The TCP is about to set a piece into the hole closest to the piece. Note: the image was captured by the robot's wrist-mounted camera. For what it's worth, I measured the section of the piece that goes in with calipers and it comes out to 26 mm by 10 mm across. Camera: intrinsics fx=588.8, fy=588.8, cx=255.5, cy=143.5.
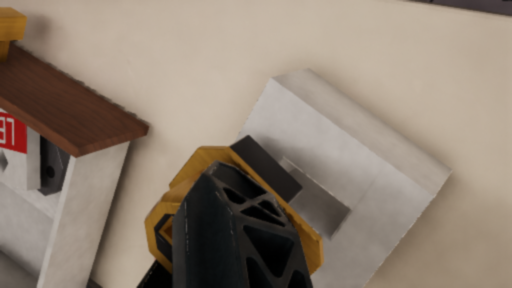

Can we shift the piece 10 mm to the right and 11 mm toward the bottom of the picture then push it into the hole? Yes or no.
No. Tilt the piece's back end 3° to the left and 3° toward the top of the picture, pivoting on its leading end. Turn it 10° anticlockwise, as seen from its back end. Then make that move, and push it straight in.
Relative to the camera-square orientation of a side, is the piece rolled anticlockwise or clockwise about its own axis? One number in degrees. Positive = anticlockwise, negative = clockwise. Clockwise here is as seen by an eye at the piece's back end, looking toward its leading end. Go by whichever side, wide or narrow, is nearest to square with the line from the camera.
+8
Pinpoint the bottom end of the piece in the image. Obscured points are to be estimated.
(268, 169)
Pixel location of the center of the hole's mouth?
(306, 198)
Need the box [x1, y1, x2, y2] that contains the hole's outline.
[263, 156, 351, 240]
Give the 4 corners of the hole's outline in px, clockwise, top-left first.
(281, 156), (351, 210), (330, 240), (263, 186)
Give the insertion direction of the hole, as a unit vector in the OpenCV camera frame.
[0.46, -0.21, 0.86]
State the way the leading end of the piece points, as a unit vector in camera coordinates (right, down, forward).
[0.41, -0.27, 0.87]
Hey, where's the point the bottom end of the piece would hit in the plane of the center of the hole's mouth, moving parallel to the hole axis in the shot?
(279, 162)
